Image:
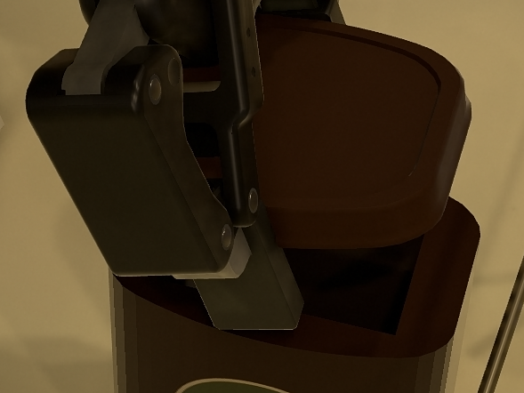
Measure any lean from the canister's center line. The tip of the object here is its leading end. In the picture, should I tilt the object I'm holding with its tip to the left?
Yes

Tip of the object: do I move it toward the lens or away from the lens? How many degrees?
Away from the lens, 5°

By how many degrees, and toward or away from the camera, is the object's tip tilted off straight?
5 degrees, toward the camera.

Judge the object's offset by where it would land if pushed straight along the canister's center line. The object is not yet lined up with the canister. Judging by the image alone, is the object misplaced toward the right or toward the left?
Toward the left

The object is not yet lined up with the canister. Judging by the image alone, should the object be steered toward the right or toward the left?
Toward the right

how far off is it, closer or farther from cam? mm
farther, 6.4 mm

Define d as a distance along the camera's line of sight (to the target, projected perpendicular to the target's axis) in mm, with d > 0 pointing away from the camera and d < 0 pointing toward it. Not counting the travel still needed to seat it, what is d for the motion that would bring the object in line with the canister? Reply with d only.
-6.4
